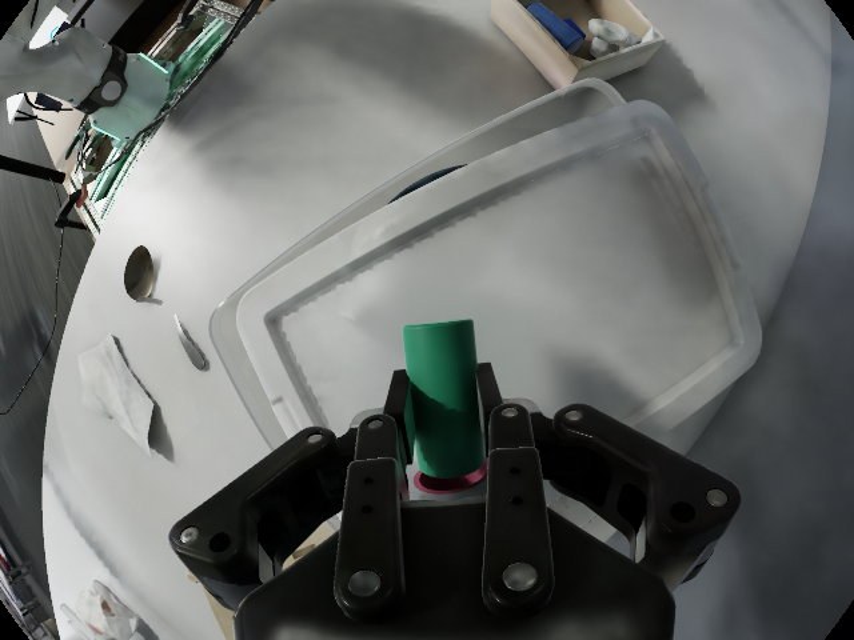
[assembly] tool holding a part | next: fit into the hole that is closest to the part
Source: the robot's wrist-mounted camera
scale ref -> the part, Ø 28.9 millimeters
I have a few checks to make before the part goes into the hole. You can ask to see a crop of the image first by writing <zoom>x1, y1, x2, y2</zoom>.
<zoom>310, 290, 570, 550</zoom>
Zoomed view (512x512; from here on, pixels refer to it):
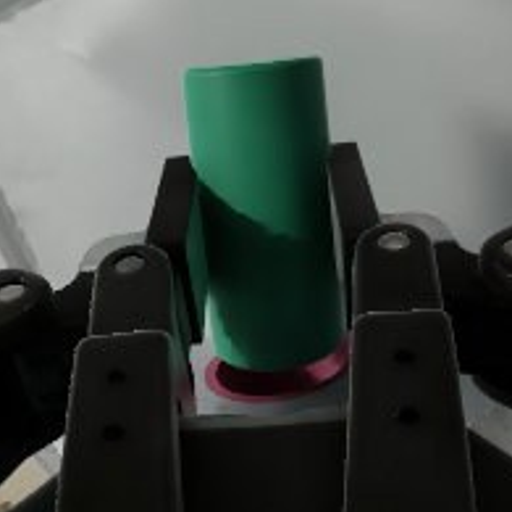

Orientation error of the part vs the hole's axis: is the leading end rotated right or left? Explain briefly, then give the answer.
Leading end at (278, 343)
50 mm back along its center line: (256, 117)
If it were straight, that would be at (229, 121)
The difference has a component of 27.7 px right
At about 4.92 px/mm, that's 27.7 / 4.92 = 5.6 mm
Its rear end leans asin(5.6 / 50) = 6° that way, so its leading end points left
Answer: Left

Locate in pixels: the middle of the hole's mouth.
(282, 360)

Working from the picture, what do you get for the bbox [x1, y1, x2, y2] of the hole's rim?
[215, 329, 350, 396]

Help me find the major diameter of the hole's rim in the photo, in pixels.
138 px

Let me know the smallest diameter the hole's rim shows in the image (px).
61 px

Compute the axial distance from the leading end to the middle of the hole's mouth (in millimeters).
4.3 mm

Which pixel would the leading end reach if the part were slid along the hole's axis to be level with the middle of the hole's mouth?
(282, 359)
